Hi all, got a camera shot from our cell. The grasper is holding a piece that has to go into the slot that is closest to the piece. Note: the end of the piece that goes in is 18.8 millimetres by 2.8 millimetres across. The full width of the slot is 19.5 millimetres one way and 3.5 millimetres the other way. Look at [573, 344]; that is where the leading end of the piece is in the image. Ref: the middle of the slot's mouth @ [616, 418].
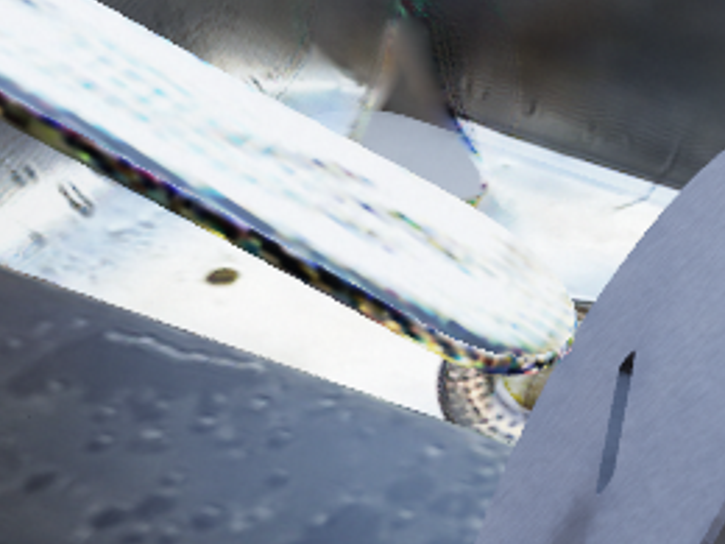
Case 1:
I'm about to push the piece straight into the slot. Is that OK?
No. Swing the piece's tail end 5 deg nearer to the camera, pivoting on its leading end. Move the piece 4.4 mm toward the bottom of the picture and 2.3 mm further from the camera. Then push it straight in.
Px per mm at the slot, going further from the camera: 2.9
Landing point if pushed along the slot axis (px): [643, 383]
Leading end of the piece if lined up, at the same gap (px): [546, 381]
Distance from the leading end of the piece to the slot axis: 4.9 mm
